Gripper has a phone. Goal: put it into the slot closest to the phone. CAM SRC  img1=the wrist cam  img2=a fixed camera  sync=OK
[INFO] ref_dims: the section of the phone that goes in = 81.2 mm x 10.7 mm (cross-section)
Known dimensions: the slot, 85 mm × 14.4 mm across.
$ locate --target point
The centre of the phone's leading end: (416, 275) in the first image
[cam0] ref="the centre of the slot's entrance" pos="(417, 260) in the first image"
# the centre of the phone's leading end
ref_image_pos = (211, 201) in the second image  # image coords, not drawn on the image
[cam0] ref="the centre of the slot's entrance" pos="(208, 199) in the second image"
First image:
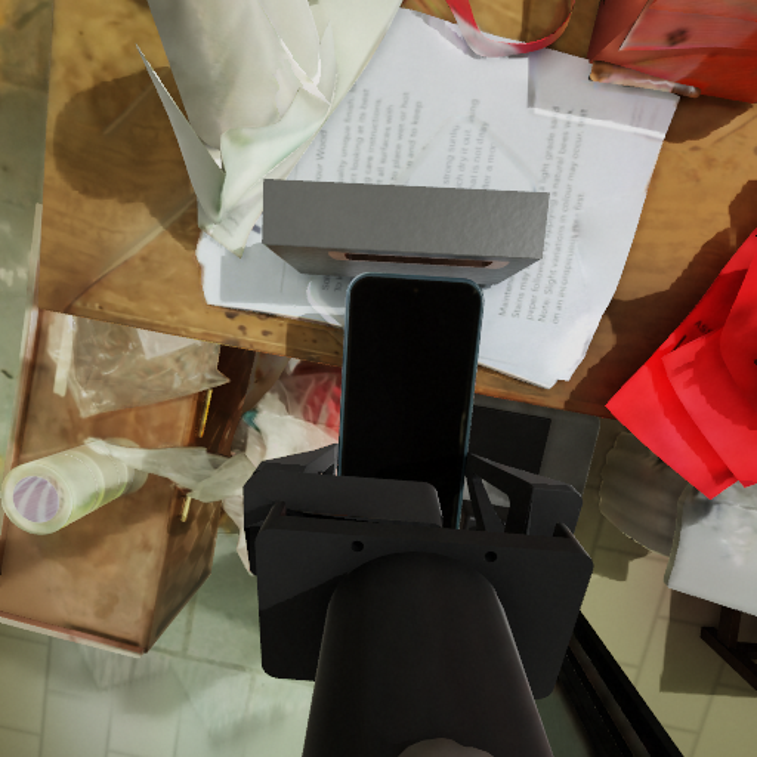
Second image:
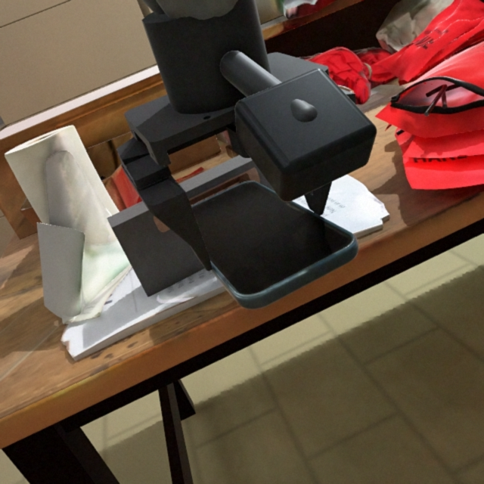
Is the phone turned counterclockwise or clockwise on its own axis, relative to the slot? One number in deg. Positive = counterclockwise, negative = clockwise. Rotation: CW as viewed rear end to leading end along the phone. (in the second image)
-1

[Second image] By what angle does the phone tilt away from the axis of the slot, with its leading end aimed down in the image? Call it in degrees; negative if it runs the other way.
-2
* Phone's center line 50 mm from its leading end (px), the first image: (409, 360)
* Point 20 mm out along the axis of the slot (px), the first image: (414, 295)
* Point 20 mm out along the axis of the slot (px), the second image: (215, 204)
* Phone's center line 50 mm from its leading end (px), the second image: (232, 217)
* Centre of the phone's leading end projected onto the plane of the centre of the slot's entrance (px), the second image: (208, 199)
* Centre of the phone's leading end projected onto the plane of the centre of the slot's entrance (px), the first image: (417, 260)

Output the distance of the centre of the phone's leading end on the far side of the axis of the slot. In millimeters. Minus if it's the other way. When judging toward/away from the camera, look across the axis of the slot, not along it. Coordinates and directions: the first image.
-0.2

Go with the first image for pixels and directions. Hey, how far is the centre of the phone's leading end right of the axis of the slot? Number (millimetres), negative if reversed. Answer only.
0.1

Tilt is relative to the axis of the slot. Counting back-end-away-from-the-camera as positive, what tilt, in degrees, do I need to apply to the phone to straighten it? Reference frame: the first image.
-2 degrees
